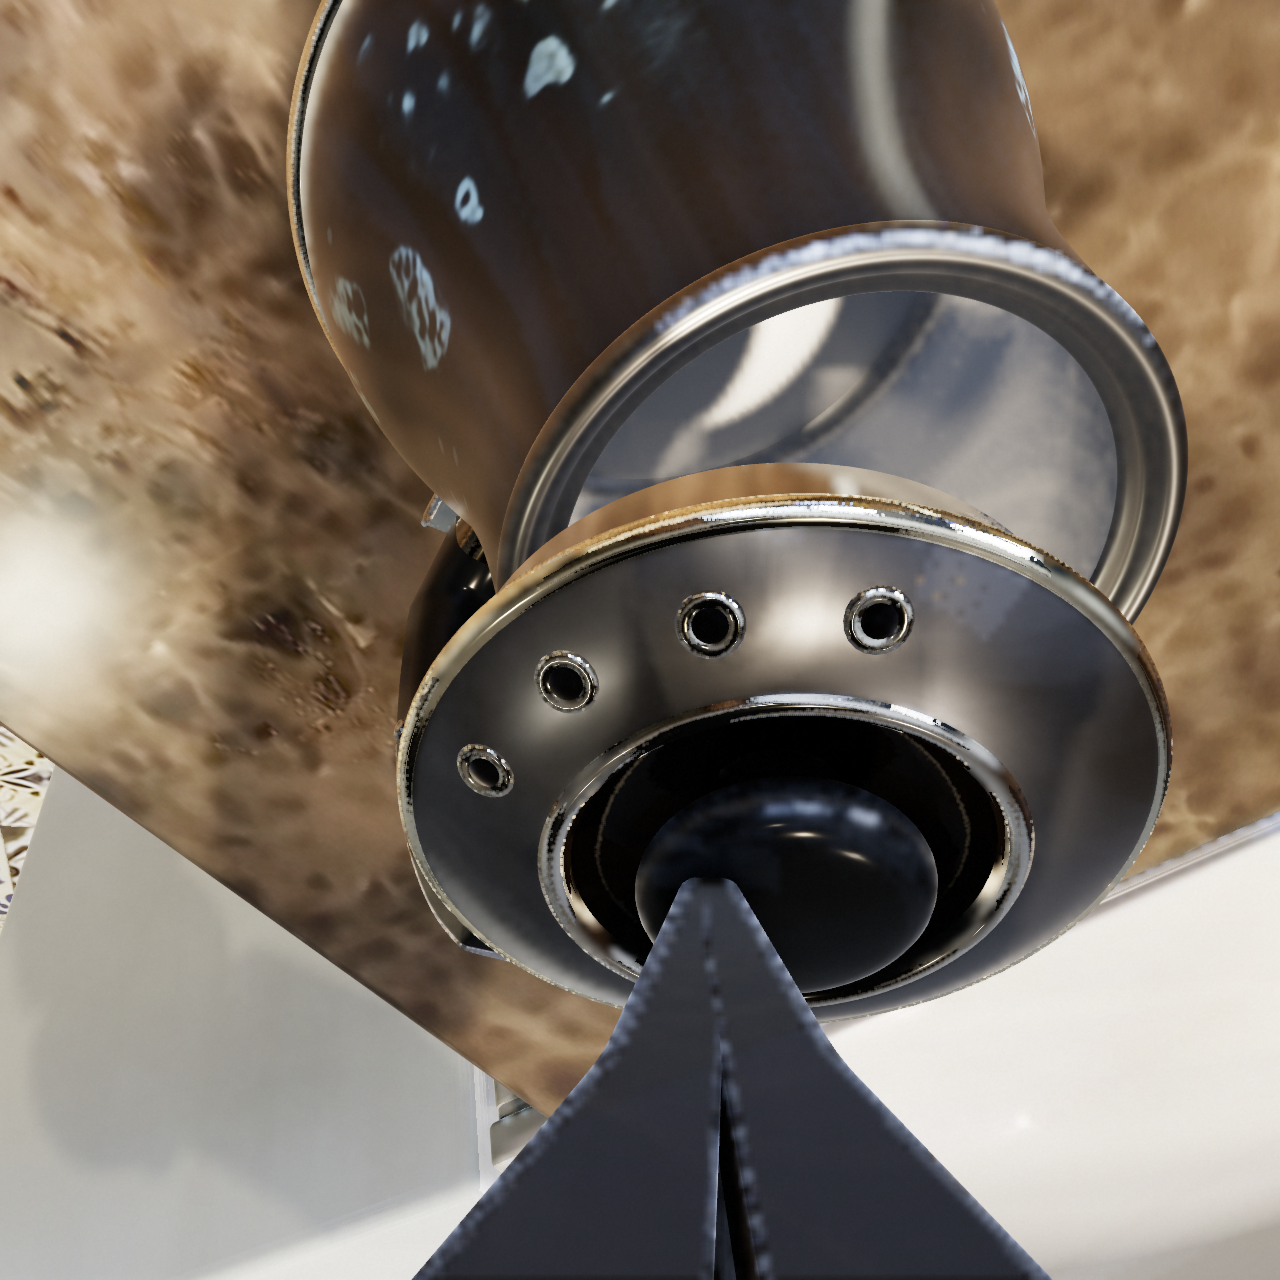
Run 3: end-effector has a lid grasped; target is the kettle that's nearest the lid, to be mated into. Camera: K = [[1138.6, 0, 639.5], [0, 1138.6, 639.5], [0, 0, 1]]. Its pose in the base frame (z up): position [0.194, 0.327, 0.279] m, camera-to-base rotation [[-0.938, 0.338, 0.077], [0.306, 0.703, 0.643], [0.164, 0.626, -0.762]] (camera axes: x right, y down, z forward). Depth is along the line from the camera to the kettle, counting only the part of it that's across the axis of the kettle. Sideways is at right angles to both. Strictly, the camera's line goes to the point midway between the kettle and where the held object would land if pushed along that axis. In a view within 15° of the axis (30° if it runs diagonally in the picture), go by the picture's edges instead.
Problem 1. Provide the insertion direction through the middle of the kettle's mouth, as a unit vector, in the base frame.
[0.00, 0.00, -1.00]
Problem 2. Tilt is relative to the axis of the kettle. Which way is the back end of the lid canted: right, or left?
It's canted left.
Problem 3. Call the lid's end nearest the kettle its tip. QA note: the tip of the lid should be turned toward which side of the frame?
Left
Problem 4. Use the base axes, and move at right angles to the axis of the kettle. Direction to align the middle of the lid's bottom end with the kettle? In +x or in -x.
-x
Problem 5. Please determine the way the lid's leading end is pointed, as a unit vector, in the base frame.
[-0.17, 0.03, -0.98]
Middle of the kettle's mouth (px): (853, 585)
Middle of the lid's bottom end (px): (766, 720)
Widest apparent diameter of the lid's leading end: 621 px
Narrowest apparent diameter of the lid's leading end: 446 px
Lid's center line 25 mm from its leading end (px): (785, 900)
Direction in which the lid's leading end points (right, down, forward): [0.01, -0.65, 0.76]
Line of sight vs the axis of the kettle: 42°
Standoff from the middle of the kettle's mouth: 21.6 mm
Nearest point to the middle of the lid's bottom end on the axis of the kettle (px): (910, 695)
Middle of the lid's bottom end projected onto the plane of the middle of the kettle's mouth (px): (725, 606)
